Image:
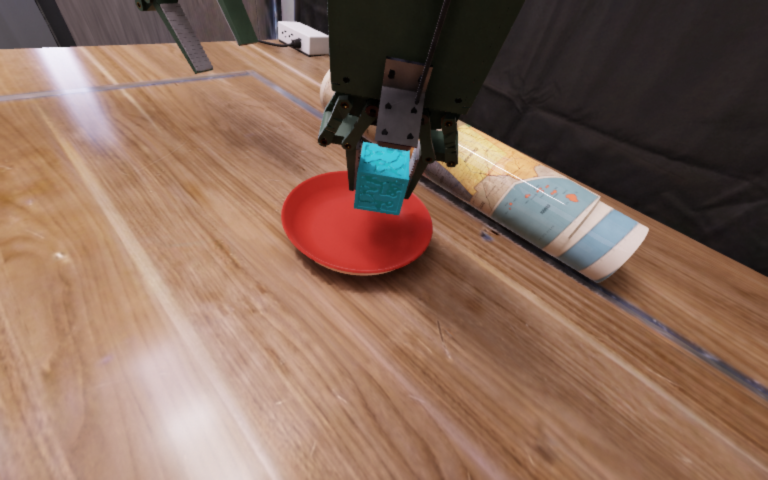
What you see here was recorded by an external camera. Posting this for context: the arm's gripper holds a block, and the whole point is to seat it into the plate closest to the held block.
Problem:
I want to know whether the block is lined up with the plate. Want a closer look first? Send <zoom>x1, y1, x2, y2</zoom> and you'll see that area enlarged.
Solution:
<zoom>190, 90, 500, 400</zoom>
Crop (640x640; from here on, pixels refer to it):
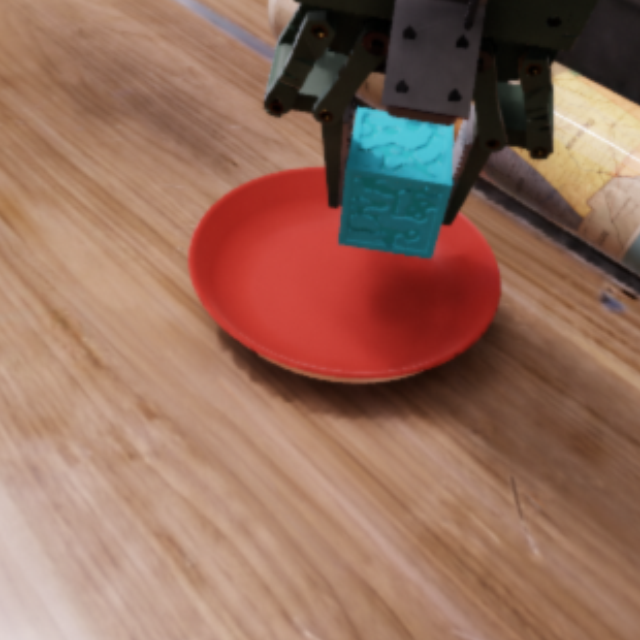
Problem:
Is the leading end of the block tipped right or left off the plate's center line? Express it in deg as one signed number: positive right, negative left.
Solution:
0
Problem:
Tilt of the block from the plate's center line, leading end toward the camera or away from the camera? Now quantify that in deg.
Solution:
Away, 6 degrees
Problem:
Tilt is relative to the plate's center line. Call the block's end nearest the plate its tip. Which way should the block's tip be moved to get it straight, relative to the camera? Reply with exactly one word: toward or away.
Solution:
toward
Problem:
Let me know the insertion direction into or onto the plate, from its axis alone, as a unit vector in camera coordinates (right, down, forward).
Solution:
[-0.17, 0.69, 0.70]
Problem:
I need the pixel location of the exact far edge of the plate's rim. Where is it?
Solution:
[367, 172]
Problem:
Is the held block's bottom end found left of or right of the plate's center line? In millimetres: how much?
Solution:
Right, 17.0 mm
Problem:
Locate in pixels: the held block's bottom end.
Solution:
[388, 219]
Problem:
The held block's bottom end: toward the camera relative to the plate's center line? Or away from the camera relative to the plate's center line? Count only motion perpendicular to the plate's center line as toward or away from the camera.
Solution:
Away
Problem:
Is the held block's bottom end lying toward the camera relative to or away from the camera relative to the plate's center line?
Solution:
Away
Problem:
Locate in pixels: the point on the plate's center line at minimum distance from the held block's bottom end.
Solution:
[355, 227]
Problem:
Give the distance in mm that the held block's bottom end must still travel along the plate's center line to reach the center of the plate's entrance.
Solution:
18.5 mm
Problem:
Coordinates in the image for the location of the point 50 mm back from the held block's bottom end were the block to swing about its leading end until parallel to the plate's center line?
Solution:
[404, 138]
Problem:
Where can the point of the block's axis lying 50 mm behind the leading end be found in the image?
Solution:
[402, 144]
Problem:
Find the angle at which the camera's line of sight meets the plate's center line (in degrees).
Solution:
50 degrees
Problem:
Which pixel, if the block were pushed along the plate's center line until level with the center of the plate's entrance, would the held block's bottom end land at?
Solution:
[383, 245]
